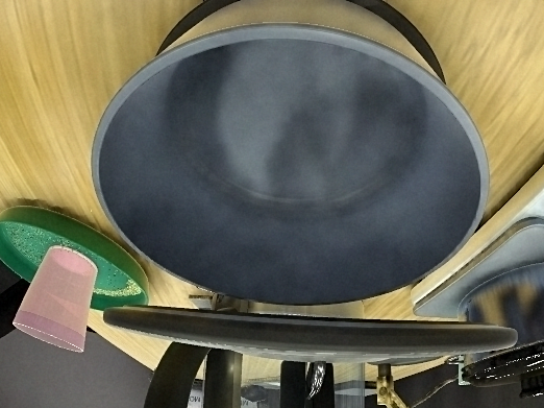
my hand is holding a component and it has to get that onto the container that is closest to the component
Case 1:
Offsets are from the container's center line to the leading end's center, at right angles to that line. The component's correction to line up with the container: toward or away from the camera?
Toward

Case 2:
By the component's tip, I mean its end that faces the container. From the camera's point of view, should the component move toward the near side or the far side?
Toward the near side.

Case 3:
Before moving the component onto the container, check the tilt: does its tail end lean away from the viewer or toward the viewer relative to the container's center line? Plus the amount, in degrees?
16° away

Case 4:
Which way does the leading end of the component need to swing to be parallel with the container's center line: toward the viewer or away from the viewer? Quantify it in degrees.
16° away

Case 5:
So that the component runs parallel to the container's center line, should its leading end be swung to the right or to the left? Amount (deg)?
1° left

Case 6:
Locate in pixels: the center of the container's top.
[285, 232]

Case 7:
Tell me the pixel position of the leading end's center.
[310, 328]

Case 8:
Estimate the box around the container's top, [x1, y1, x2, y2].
[90, 29, 490, 306]

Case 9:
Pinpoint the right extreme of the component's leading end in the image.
[477, 329]

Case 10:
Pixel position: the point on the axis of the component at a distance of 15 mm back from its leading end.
[307, 374]

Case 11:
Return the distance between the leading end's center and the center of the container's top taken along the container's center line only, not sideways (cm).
2.4

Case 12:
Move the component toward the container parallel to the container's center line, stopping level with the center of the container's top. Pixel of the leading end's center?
[311, 261]

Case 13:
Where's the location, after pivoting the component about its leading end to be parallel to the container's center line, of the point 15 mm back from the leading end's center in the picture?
[308, 374]
